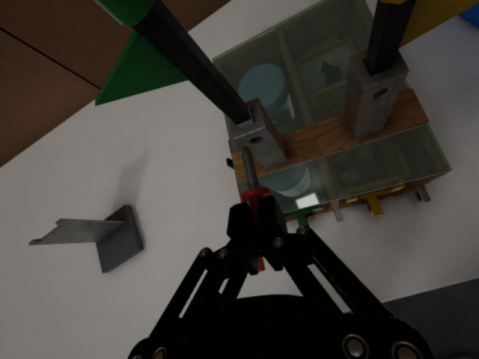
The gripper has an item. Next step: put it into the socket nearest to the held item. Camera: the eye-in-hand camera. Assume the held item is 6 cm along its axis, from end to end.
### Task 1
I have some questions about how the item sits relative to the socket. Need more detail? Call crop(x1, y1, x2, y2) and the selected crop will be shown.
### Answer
crop(210, 110, 310, 210)
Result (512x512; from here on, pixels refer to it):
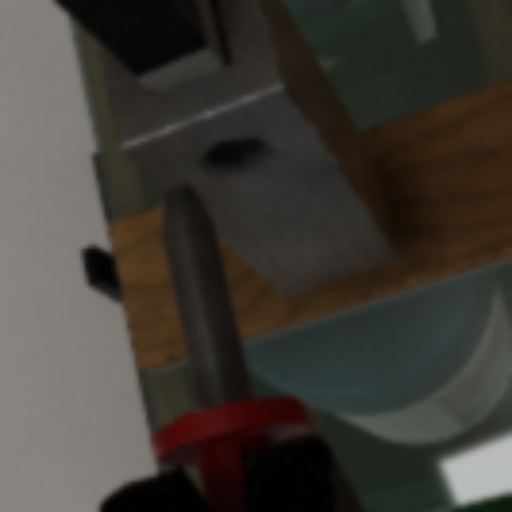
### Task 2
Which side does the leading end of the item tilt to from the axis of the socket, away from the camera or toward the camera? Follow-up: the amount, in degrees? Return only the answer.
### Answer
toward, 1°
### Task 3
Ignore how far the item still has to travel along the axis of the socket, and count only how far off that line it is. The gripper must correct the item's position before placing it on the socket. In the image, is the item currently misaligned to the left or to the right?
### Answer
To the left
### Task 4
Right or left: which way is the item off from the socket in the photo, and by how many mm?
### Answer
Left, 7.1 mm
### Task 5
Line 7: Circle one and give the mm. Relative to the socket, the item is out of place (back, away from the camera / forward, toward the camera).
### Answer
Forward, toward the camera, 8.6 mm
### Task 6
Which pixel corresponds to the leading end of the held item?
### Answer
[178, 189]
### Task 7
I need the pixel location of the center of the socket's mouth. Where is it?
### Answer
[234, 156]
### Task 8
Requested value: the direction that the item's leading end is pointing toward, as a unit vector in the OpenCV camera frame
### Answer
[-0.19, -0.94, 0.28]
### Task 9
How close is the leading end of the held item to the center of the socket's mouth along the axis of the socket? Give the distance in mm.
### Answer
6.5 mm
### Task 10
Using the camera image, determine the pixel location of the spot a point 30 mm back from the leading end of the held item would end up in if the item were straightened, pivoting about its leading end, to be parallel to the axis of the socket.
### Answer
[238, 445]
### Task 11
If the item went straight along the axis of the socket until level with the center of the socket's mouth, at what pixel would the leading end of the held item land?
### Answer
[167, 138]
